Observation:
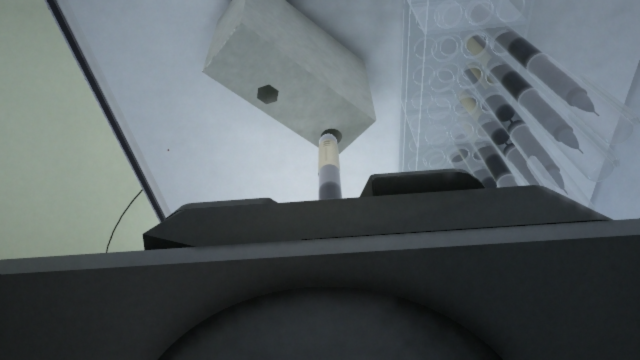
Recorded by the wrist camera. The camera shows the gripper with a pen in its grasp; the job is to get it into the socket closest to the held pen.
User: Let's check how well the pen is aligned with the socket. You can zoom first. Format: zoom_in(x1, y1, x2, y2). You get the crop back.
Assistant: zoom_in(290, 110, 400, 220)
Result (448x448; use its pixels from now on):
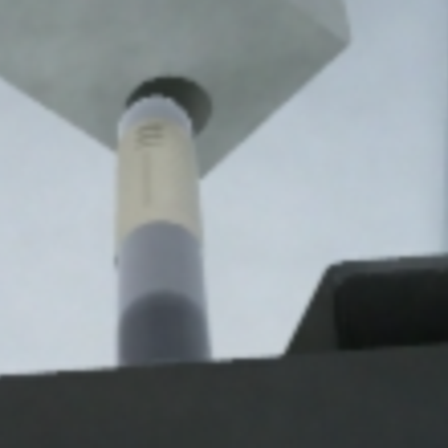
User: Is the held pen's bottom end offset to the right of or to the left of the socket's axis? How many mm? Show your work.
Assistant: Leading end at [154, 125], socket at [168, 111]
Gap along the axis ≈ 3.0 mm
Pushed straight in, it lands at [154, 111]
Its miss has a component of 14.3 px to the left
Scale that way ≈ 7.52 px/mm
Offset = 14.3 / 7.52 = 1.9 mm
Answer: 1.9 mm left
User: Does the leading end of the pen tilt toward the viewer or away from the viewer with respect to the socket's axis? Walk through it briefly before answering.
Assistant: Leading end at [154, 125]
50 mm back along its center line: [161, 286]
If it were straight, that would be at [172, 395]
The difference has a component of 95.7 px toward the viewer
At about 6.52 px/mm, that's 95.7 / 6.52 = 14.7 mm
Its tail end leans asin(14.7 / 50) = 17° that way, so its leading end points away from the viewer
Answer: Away
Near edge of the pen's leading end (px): [152, 92]
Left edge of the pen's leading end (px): [120, 127]
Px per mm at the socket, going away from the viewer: 6.0
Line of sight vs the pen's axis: 20°
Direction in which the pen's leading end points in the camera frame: [0.00, -0.42, 0.91]
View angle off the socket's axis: 37°
